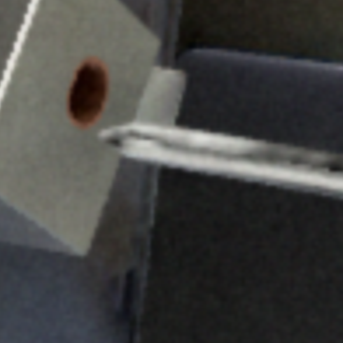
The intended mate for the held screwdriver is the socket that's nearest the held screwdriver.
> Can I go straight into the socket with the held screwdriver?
Not yet. Swing the held screwdriver's back end 15° to the far side, pivoting on its leading end. Move the held screwdriver 4 mm toward the top of the picture. Then push it straight in.
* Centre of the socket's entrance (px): (88, 93)
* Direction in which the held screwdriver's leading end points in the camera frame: [-0.84, -0.13, 0.53]
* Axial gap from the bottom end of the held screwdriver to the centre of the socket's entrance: 3 mm
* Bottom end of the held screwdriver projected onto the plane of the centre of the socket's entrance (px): (79, 131)
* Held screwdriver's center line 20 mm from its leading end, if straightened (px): (259, 159)
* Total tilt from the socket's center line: 15°
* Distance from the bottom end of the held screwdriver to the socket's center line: 4 mm
